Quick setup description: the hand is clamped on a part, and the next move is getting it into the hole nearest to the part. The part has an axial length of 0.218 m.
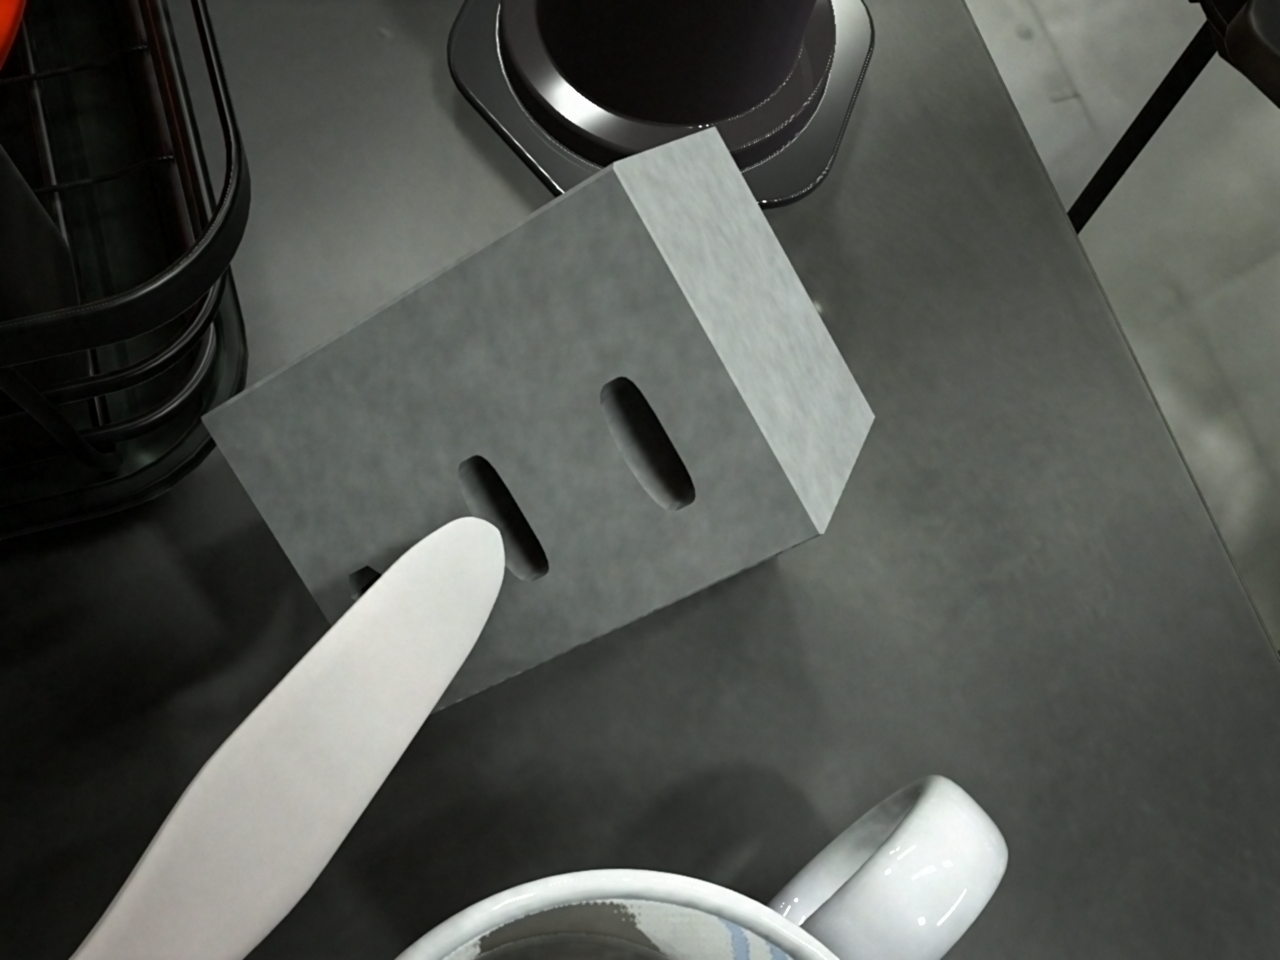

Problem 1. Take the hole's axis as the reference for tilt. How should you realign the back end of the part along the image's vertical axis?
Tilt it up

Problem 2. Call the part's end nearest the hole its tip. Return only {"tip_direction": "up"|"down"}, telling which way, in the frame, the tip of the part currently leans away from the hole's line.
{"tip_direction": "up"}

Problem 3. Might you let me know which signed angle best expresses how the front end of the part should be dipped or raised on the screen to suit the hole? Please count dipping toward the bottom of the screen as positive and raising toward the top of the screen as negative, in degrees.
+5°

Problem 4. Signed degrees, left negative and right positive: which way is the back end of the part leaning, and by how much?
+2°

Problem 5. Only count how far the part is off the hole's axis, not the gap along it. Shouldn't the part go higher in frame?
No

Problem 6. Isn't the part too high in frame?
Yes

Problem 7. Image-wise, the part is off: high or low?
High

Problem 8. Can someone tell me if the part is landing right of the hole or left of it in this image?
It's landing right of it.

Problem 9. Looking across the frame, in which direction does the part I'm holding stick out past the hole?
To the right.

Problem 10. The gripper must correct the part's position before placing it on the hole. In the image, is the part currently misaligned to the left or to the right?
To the right
